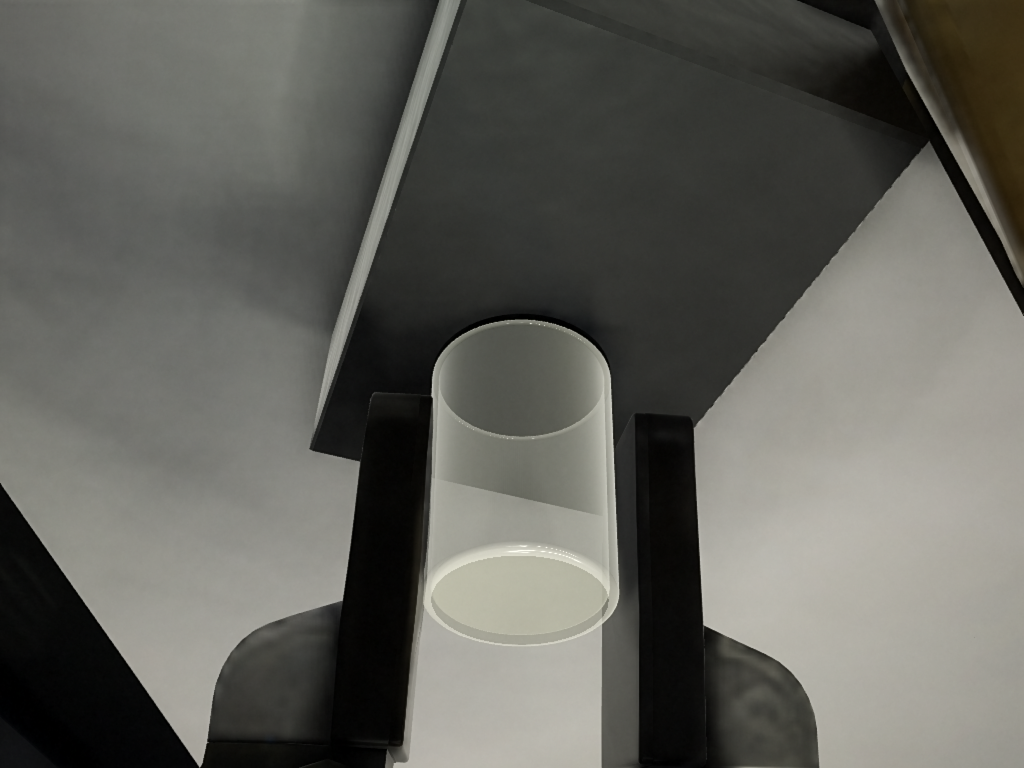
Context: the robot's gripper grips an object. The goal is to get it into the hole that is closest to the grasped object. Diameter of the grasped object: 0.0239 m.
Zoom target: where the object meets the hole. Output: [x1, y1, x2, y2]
[260, 150, 820, 710]
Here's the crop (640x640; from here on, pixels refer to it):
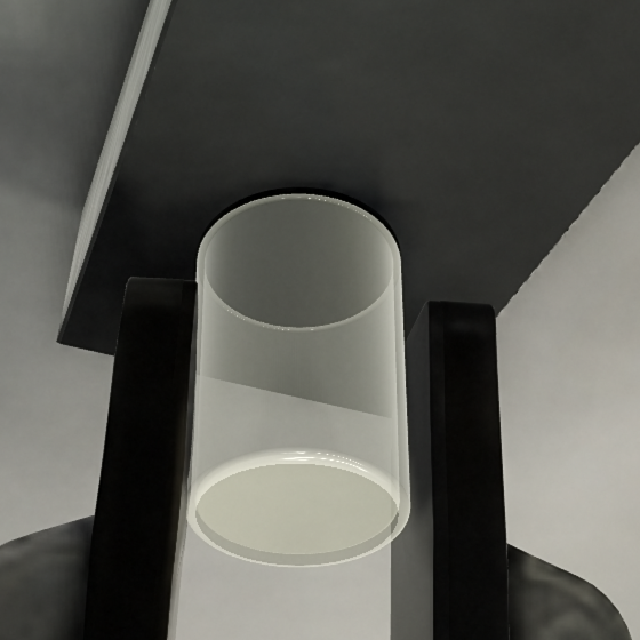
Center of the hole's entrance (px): (298, 261)
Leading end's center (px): (298, 266)
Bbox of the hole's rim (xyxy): [197, 187, 400, 325]
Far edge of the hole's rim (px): (298, 326)
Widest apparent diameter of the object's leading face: 203 px
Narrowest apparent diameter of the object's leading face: 138 px
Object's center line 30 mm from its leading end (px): (298, 489)
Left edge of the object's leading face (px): (197, 266)
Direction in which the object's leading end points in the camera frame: [0.01, -0.73, 0.68]
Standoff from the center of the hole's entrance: 2.9 mm
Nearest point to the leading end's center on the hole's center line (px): (298, 279)
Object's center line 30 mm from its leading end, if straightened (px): (298, 490)
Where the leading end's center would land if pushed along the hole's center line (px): (298, 248)
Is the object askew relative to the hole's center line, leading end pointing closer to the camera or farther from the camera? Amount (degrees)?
0 degrees
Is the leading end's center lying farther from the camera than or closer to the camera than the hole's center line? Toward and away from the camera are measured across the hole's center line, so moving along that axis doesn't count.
Closer
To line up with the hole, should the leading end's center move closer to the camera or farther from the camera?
Farther
